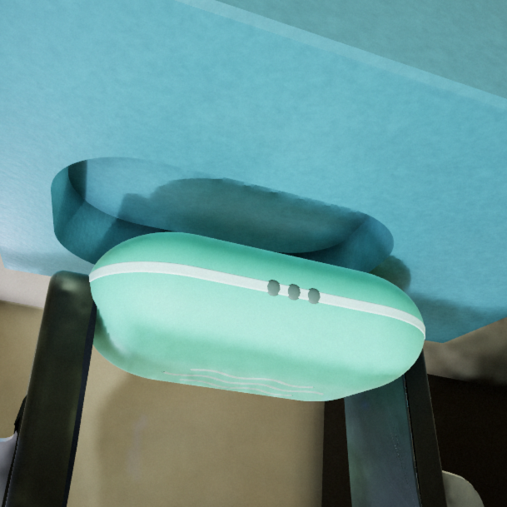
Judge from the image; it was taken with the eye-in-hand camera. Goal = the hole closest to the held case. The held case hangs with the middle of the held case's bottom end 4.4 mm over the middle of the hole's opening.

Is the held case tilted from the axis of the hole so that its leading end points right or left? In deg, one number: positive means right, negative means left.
1
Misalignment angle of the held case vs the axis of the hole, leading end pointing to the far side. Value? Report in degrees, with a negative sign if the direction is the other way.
-1
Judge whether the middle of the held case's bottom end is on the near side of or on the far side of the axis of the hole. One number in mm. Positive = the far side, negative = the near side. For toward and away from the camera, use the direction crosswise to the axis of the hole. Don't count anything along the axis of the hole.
2.6
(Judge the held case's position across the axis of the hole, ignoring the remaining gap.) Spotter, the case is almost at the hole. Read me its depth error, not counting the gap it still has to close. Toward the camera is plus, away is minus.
-2.6 mm
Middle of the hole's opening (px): [222, 246]
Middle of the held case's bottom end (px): [257, 275]
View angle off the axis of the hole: 64°
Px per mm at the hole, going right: 5.2
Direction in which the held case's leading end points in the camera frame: [0.08, -0.93, 0.37]
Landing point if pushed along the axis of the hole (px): [259, 255]
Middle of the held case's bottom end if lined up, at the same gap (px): [219, 266]
